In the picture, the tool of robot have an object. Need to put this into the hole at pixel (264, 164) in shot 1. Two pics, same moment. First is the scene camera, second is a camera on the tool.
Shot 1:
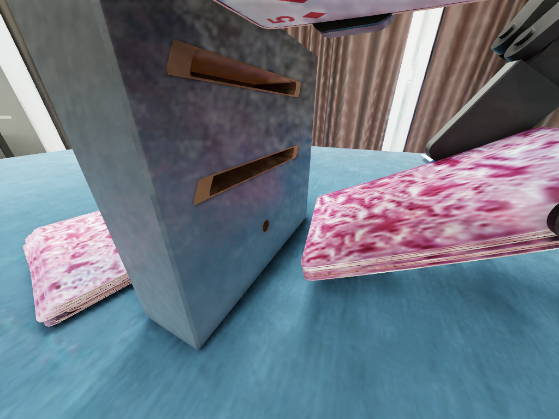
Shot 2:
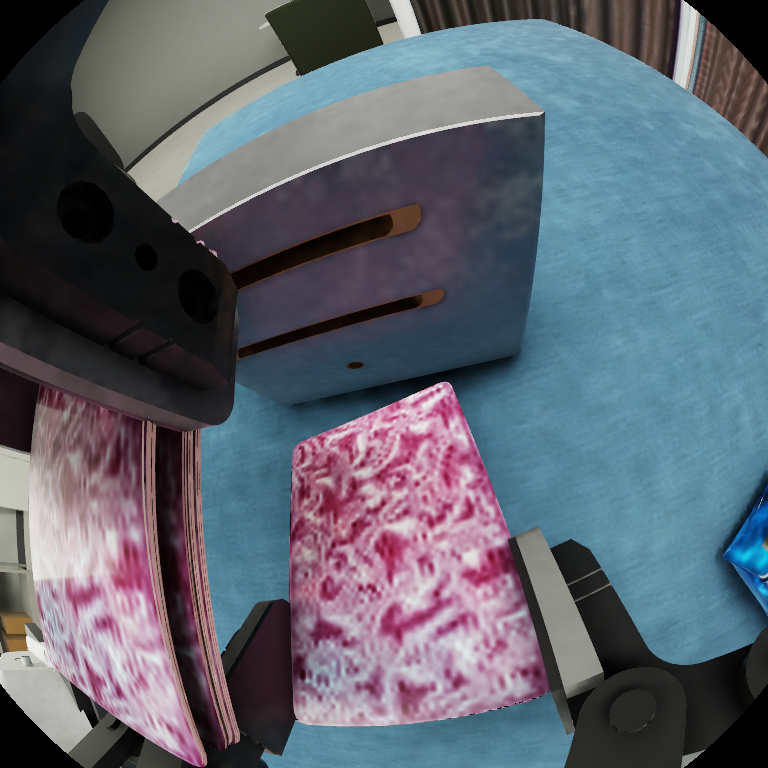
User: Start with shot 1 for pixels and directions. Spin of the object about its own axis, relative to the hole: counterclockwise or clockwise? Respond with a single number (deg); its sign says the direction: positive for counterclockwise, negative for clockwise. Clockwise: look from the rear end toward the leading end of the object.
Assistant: 4
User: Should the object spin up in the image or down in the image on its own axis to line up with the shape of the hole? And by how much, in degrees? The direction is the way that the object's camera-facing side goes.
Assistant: 4° up
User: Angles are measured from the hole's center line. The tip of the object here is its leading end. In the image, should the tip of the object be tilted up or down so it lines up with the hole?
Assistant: up
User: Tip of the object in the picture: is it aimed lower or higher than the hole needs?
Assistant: lower
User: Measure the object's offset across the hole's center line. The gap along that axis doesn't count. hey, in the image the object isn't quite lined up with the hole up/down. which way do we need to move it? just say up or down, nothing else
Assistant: up
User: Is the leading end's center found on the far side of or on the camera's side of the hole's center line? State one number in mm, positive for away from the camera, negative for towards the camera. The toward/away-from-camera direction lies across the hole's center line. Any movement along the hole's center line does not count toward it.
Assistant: 13.0
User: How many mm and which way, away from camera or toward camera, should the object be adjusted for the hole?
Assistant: 13.0 mm toward the camera.
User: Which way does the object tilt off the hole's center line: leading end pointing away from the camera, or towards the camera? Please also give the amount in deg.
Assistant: 2° away
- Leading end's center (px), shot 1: [311, 226]
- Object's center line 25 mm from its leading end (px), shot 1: [373, 210]
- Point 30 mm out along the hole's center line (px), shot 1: [339, 174]
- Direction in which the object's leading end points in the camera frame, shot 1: [-0.86, 0.28, 0.42]
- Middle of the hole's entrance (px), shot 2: [318, 328]
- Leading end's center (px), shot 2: [365, 418]
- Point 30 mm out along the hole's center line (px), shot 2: [323, 432]
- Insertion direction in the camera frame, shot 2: [-0.12, -0.93, 0.36]
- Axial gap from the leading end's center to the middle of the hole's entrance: 21.1 mm
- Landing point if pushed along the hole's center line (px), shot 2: [359, 359]
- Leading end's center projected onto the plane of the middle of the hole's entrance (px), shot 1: [268, 216]
